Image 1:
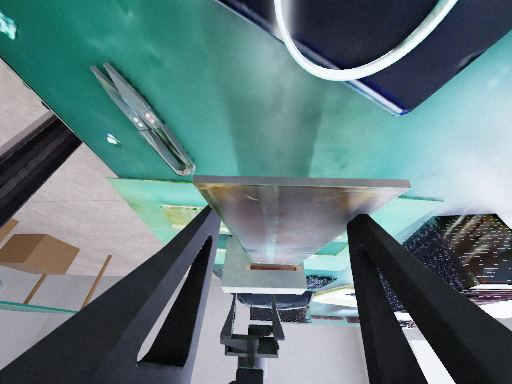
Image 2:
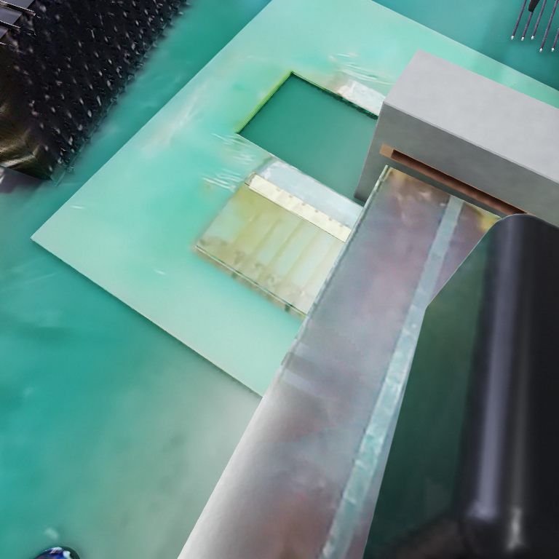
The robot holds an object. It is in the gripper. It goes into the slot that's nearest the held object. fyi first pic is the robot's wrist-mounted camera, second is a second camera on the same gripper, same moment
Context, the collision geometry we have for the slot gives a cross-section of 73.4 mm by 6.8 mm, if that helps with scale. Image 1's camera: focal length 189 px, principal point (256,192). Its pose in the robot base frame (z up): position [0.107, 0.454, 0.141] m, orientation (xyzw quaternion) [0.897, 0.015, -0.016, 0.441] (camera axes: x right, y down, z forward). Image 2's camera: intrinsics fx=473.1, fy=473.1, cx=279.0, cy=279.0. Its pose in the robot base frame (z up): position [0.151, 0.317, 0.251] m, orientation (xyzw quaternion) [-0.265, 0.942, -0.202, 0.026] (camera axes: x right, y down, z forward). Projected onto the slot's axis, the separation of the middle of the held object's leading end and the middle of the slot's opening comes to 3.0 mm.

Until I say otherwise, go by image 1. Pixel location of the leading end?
(274,263)
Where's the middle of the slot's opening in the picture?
(273,267)
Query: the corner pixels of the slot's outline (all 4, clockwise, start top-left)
(250,265), (296,266), (296,270), (250,269)
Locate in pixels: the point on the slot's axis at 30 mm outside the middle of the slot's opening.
(275,261)
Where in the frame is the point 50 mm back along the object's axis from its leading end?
(275,259)
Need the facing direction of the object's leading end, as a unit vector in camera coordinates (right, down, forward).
[0.06, 0.44, 0.90]
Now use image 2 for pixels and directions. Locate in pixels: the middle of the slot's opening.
(456,184)
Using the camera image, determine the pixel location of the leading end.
(445,193)
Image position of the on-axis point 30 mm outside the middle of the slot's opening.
(433,227)
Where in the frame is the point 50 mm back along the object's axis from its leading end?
(420,259)
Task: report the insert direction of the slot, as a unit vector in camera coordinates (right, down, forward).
[0.51, -0.78, 0.37]
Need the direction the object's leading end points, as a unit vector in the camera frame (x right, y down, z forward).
[0.43, -0.71, 0.55]
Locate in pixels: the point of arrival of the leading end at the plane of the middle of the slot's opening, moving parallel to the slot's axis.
(447,189)
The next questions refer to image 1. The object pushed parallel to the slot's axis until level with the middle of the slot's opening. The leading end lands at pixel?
(274,263)
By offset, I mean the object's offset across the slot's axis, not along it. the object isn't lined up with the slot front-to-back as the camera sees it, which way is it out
back, away from the camera
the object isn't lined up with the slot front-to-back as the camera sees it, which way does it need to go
forward, toward the camera
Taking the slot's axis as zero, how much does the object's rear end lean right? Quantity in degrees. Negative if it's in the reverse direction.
0
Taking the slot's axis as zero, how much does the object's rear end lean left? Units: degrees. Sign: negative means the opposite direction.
0
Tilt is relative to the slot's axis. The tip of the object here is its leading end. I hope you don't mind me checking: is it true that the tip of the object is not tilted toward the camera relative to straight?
Yes
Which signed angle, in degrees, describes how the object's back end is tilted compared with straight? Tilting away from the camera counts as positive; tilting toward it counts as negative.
-12°
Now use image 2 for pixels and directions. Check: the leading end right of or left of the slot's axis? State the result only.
left
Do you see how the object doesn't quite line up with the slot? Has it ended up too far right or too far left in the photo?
It's ended up too far left.
